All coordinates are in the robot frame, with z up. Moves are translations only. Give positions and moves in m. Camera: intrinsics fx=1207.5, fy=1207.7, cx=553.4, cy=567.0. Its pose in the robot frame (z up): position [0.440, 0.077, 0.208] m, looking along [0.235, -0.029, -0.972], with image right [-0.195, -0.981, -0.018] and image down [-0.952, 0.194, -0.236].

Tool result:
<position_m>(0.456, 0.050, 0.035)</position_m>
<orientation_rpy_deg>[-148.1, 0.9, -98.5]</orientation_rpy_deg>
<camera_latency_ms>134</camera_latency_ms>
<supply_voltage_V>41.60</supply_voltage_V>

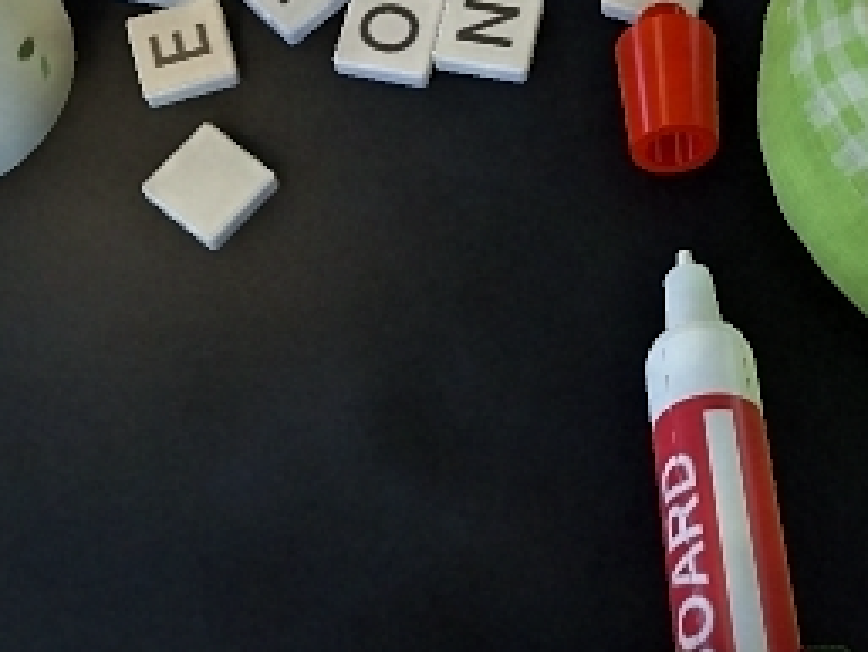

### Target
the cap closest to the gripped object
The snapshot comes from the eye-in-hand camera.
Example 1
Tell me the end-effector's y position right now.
0.050
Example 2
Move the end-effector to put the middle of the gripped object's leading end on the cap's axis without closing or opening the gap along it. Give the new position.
(0.456, 0.049, 0.031)
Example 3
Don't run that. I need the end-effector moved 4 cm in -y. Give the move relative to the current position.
(0.000, -0.040, 0.000)
